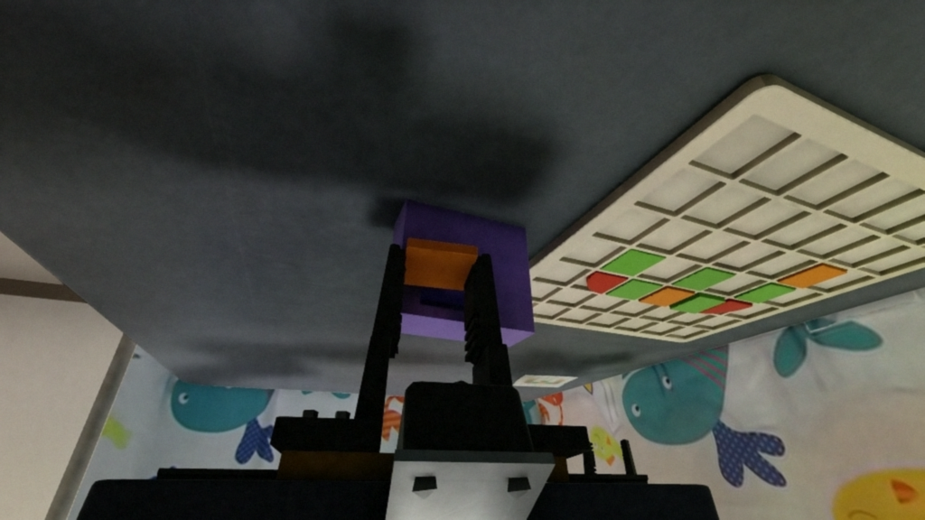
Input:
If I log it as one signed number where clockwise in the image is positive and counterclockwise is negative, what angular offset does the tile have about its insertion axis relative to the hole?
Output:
1.9°
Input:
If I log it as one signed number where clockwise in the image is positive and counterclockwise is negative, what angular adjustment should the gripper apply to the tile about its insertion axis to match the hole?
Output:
-1.9°
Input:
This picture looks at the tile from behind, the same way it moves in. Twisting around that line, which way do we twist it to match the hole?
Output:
Counterclockwise.
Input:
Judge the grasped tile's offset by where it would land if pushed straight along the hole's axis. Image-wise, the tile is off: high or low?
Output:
High
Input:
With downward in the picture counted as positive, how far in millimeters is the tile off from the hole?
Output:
-2.1 mm
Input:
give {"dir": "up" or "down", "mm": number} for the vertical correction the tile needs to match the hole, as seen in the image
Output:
{"dir": "down", "mm": 2.1}
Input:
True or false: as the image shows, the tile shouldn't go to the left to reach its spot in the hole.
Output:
True
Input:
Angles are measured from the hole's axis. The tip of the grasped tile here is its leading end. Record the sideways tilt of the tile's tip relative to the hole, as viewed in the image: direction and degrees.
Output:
Right, 10.9°
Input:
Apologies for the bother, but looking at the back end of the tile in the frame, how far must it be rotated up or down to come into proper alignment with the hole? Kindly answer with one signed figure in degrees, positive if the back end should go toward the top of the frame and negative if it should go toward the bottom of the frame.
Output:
-6.1°
